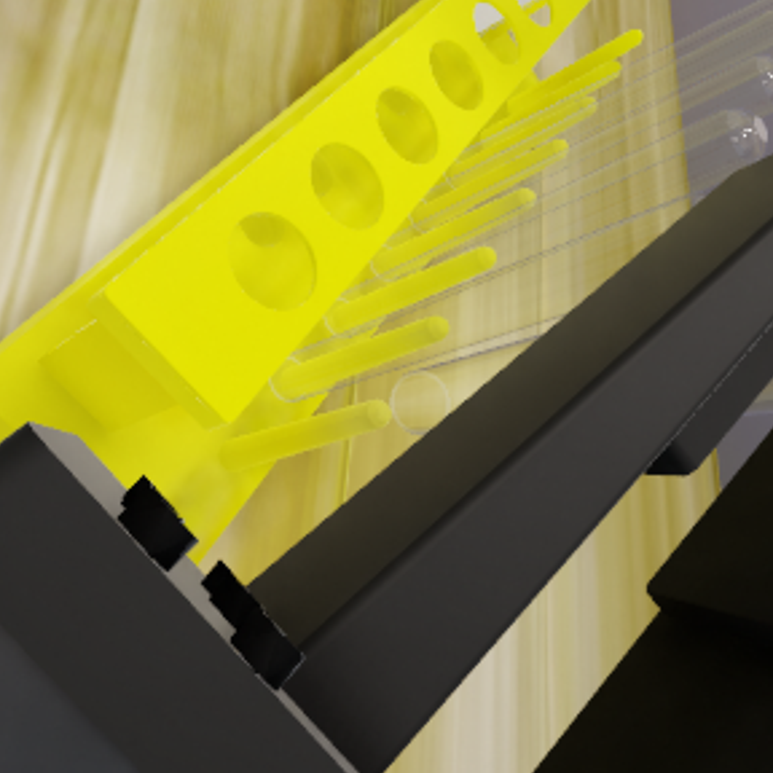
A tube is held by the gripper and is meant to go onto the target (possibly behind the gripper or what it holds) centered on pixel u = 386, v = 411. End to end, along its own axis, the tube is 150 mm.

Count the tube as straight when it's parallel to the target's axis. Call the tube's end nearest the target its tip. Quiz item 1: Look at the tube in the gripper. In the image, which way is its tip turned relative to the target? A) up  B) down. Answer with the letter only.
A

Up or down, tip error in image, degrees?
Up 2°

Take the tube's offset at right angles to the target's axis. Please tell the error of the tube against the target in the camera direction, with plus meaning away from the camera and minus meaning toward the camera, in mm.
+7.0 mm

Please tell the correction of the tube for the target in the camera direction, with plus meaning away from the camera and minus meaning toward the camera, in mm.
-7.0 mm

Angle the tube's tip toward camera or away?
toward
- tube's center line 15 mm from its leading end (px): (444, 398)
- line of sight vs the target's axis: 41°
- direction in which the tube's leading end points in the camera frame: [-0.35, 0.15, 0.92]
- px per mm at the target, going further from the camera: 3.3
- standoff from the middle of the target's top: 4.4 mm
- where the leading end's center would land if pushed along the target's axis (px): (408, 406)
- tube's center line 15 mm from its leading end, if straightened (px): (466, 389)
